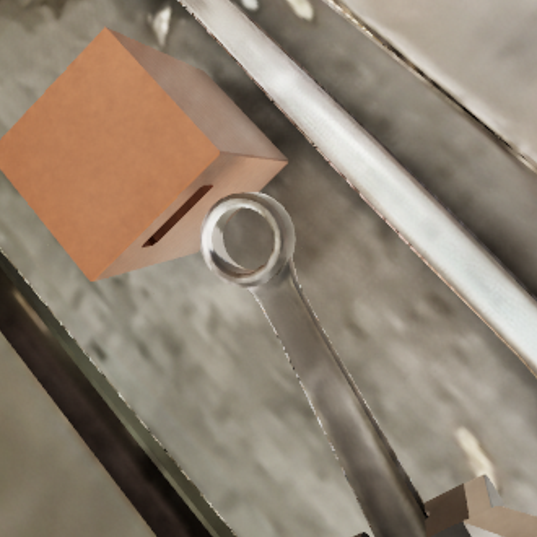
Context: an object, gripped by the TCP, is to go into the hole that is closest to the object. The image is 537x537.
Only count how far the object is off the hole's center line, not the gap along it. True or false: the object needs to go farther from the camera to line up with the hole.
True
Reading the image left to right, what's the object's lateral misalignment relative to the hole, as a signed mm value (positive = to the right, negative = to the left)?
+12.0 mm
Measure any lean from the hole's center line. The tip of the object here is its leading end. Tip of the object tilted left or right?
Right
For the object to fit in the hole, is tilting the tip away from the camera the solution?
Yes
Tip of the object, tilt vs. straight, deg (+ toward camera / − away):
2°
